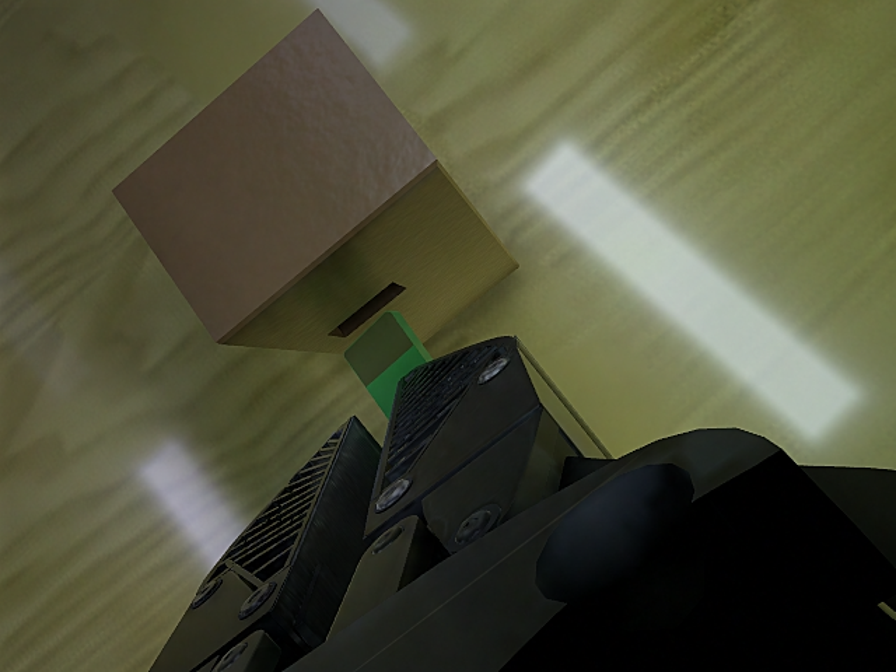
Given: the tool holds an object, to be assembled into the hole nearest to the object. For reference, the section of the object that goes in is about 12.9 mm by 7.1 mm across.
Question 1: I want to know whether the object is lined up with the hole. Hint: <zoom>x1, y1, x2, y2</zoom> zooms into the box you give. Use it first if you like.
<zoom>280, 270, 440, 430</zoom>
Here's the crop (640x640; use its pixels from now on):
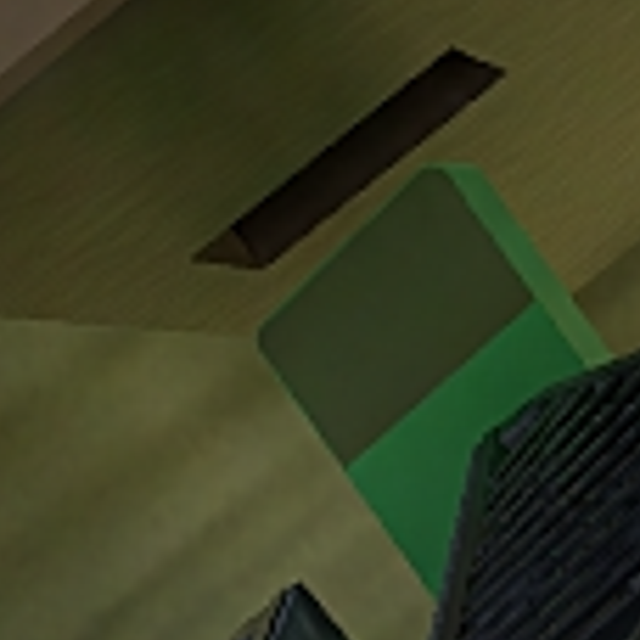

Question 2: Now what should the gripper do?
Swing the object's back end 6° toward the viewer, pivoting on its leading end. Move the object 2 mm to the right. Then guide it straight in.
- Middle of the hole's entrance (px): (353, 163)
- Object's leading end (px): (357, 226)
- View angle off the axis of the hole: 75°
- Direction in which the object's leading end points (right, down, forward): [-0.58, -0.81, 0.06]
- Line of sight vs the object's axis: 83°
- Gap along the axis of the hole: 3 mm
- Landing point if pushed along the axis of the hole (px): (324, 182)
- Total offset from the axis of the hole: 2 mm
